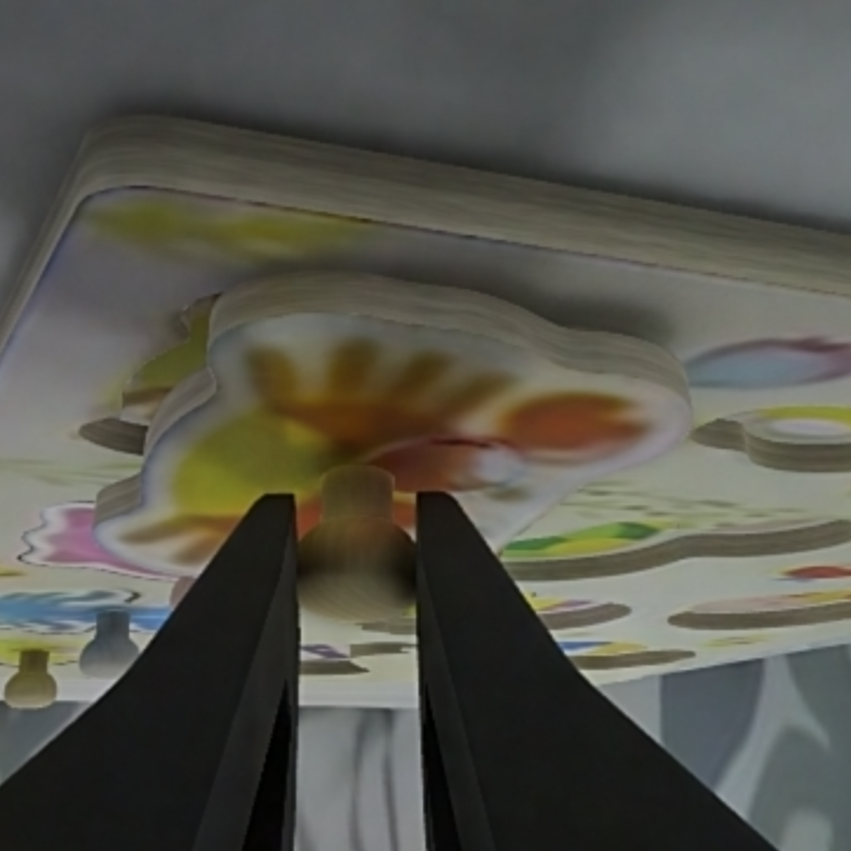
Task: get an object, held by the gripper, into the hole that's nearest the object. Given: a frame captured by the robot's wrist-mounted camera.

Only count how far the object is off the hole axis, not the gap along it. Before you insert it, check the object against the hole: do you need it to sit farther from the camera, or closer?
Farther
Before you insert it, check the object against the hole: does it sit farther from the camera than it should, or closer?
Closer
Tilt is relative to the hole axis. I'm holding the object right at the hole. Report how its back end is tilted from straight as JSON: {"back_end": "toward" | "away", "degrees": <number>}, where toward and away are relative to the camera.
{"back_end": "toward", "degrees": 10.6}
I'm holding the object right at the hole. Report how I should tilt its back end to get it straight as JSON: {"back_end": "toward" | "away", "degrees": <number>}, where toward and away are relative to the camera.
{"back_end": "away", "degrees": 10.6}
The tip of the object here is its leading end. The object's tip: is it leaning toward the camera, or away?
away
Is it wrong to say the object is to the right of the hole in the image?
No
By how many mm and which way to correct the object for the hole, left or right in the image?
3 mm left
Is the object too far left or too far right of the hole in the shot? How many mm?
Right, 3 mm
